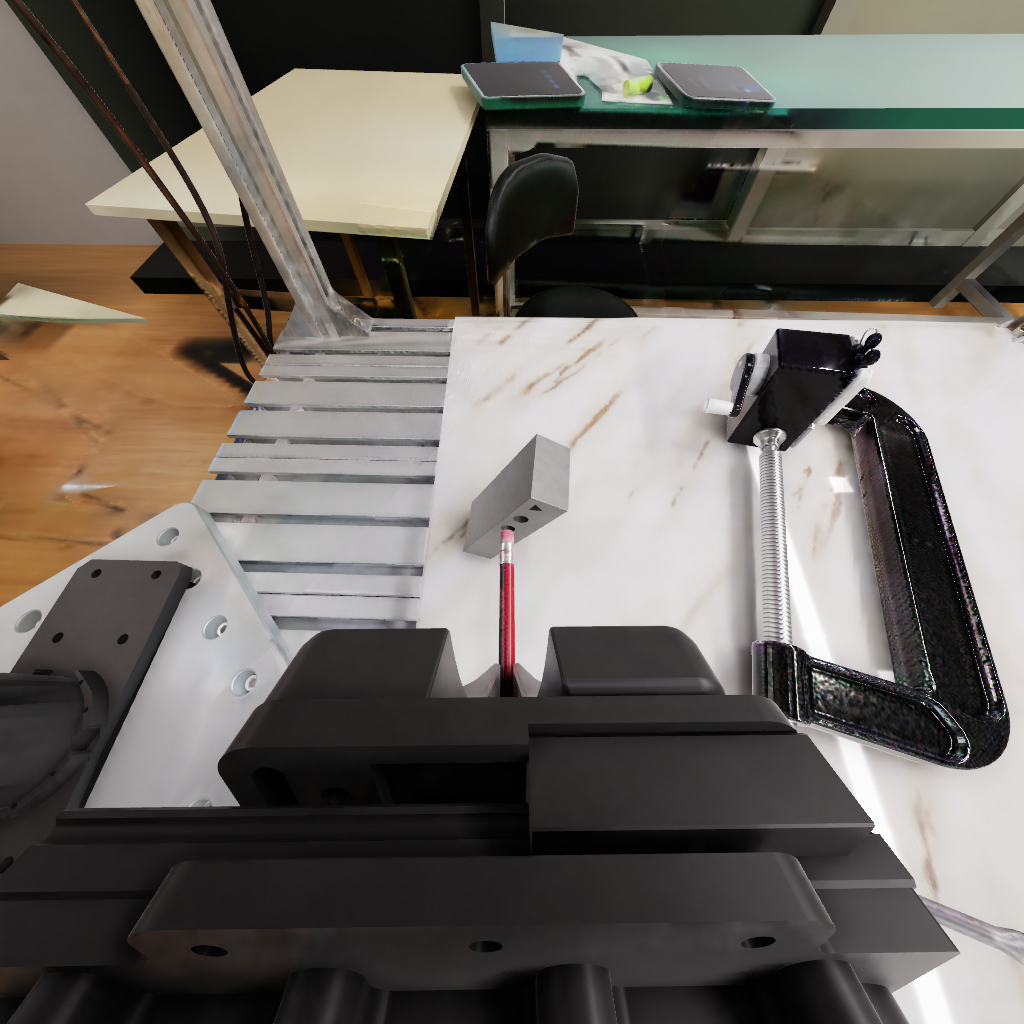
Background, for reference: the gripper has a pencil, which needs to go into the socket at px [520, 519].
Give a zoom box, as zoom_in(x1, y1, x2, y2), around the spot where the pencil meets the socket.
zoom_in(490, 490, 590, 590)
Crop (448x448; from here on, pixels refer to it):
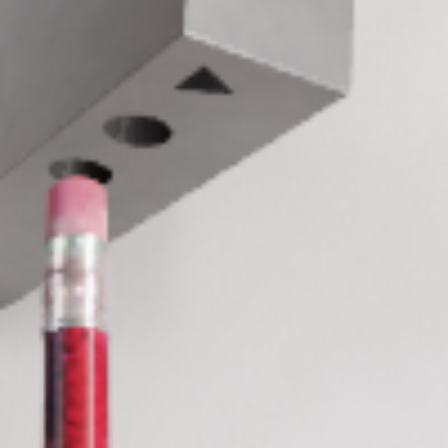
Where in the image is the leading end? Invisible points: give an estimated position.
(76, 187)
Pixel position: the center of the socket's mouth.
(138, 131)
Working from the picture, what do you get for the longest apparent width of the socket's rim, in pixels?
70
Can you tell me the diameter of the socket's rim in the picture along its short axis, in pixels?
31
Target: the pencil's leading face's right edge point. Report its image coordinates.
(106, 188)
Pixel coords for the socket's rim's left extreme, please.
(103, 127)
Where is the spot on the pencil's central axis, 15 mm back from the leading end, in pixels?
(76, 303)
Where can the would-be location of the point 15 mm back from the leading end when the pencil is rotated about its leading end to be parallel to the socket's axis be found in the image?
(62, 304)
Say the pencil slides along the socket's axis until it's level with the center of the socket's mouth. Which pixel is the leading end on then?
(86, 108)
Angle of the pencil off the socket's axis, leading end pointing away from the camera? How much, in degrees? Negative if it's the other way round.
3
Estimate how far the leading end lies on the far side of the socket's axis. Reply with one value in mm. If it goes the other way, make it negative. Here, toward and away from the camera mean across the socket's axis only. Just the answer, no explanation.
-4.7
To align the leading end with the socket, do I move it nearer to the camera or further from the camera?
Further
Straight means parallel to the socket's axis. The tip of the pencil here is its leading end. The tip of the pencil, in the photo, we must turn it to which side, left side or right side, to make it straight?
right
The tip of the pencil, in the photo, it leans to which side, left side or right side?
left
